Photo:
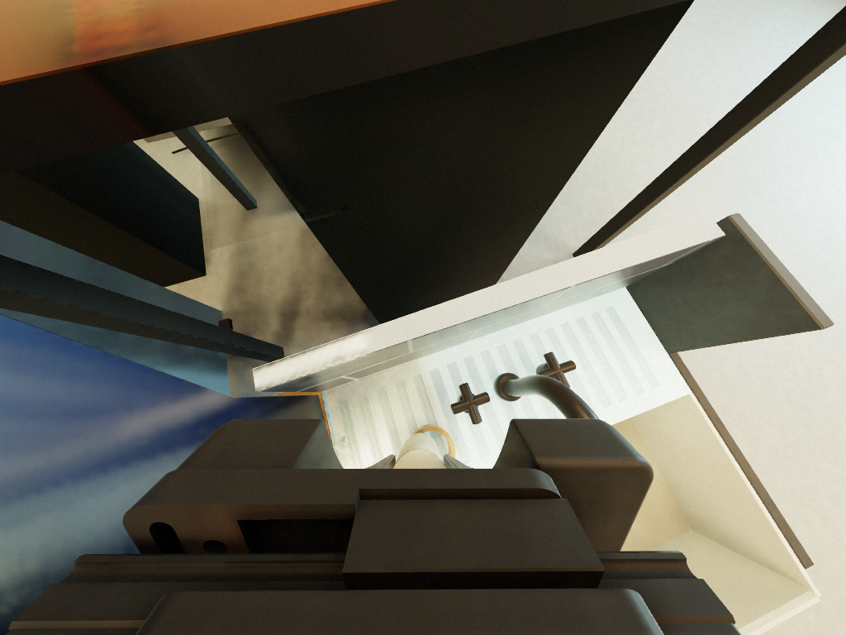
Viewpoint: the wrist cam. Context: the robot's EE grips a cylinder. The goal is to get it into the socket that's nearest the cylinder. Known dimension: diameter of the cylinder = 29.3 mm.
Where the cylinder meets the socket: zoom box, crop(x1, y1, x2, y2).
crop(360, 390, 470, 500)
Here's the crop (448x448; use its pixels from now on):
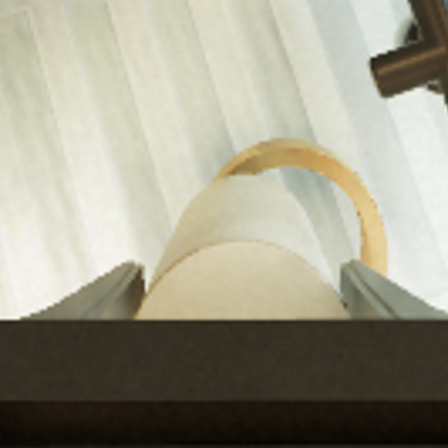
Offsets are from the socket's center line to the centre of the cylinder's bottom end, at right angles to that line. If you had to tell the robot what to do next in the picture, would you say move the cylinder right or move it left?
I'd say move it right.
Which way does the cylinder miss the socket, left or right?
left
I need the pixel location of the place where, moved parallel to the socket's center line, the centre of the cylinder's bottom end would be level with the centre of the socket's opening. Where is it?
[243, 249]
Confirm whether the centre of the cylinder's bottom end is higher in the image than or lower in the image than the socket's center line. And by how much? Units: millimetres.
0.7 mm higher
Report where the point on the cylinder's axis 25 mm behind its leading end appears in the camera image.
[243, 276]
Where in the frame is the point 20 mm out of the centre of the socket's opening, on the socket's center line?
[295, 277]
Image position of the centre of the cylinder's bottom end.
[243, 253]
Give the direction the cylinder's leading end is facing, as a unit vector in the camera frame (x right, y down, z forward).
[-0.01, 0.35, 0.94]
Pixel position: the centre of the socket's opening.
[290, 252]
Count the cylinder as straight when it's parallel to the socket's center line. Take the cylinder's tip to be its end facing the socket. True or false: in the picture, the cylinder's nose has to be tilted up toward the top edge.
True
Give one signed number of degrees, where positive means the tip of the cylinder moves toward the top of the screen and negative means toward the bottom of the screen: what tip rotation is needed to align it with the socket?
3.4
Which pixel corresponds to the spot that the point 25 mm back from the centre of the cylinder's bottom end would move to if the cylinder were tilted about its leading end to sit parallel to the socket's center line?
[243, 286]
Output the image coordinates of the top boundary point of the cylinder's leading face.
[244, 173]
